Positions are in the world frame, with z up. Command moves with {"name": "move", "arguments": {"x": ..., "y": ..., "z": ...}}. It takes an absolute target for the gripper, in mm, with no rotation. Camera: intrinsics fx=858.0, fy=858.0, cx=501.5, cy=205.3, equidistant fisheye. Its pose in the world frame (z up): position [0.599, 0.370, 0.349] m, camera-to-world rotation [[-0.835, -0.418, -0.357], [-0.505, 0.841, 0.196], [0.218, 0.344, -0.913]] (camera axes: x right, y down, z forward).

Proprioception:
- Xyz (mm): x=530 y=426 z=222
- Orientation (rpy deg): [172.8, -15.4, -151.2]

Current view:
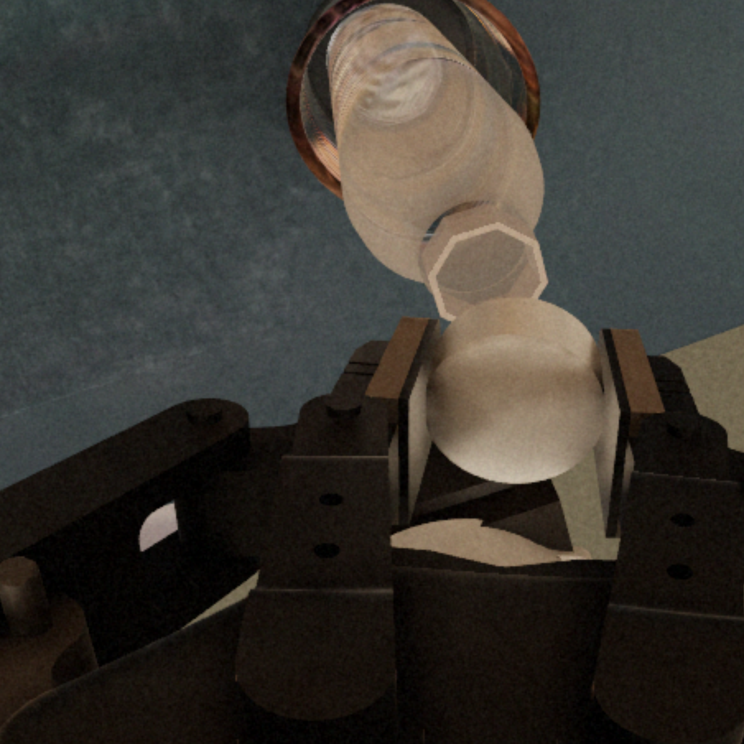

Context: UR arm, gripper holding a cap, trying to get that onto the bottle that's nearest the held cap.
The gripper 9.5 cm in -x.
{"name": "move", "arguments": {"x": 435, "y": 426, "z": 222}}

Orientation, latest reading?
[172.8, -15.4, -151.2]

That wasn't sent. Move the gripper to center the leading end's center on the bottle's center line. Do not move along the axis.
{"name": "move", "arguments": {"x": 533, "y": 421, "z": 222}}
